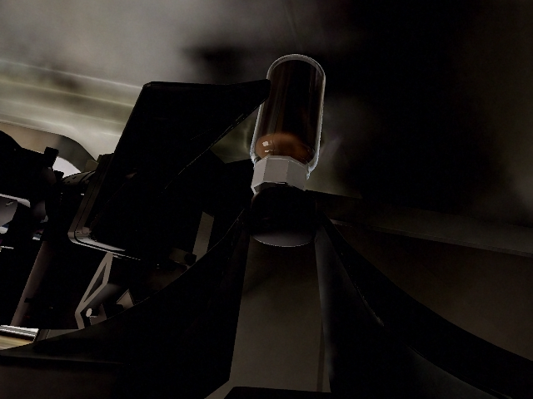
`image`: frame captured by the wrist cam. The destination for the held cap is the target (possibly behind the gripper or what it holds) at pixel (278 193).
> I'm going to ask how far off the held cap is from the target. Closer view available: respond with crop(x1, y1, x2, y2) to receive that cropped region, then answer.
crop(220, 130, 340, 250)
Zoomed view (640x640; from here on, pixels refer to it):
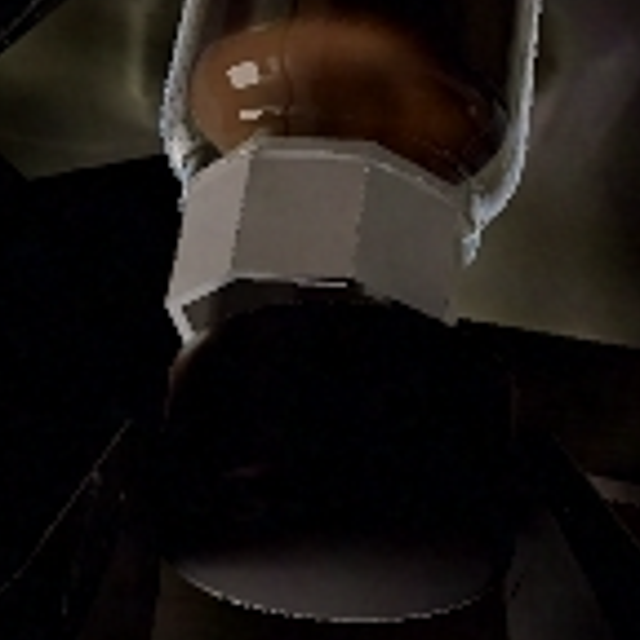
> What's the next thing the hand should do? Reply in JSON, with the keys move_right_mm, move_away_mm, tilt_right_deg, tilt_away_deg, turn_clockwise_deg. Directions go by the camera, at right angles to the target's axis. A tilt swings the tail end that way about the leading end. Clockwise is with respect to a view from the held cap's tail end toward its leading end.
{"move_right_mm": -4.1, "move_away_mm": -2.7, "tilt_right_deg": -3, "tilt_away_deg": 8, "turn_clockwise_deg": 0}
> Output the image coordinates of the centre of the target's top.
(310, 340)
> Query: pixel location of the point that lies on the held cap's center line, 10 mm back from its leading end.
(335, 477)
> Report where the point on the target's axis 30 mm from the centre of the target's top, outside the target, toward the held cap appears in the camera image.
(267, 615)
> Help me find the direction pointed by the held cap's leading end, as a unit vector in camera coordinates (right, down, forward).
[0.10, -0.86, 0.51]
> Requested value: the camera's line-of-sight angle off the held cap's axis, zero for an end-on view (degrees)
60
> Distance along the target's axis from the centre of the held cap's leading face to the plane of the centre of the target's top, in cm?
0.5 cm
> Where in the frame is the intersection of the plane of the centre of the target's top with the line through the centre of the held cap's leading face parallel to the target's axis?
(347, 355)
